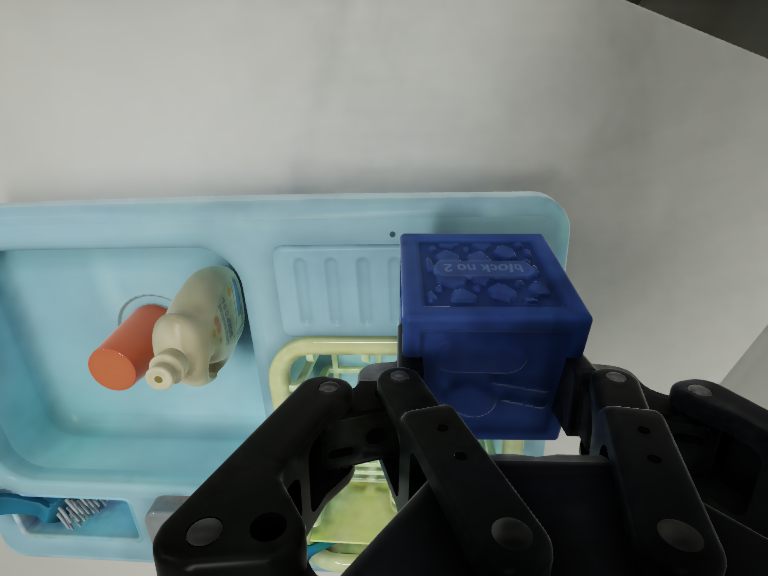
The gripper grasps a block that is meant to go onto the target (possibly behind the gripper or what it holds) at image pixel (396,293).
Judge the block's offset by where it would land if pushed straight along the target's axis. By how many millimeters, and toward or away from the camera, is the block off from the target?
18.6 mm toward the camera.

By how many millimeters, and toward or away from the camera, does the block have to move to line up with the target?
18.6 mm away from the camera.

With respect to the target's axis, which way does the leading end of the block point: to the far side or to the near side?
Near side

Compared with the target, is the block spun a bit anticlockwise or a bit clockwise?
clockwise

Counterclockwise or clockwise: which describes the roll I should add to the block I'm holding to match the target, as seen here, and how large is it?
Counterclockwise, 3°.
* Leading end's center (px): (465, 290)
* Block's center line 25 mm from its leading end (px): (474, 328)
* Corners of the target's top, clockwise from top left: (269, 246), (526, 242), (518, 338), (282, 337)
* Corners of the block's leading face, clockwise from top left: (400, 231), (544, 231), (521, 341), (398, 340)
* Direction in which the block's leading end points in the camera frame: [0.02, -0.55, 0.83]
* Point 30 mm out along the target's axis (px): (391, 320)
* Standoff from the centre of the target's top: 38.8 mm
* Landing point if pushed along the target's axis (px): (459, 259)
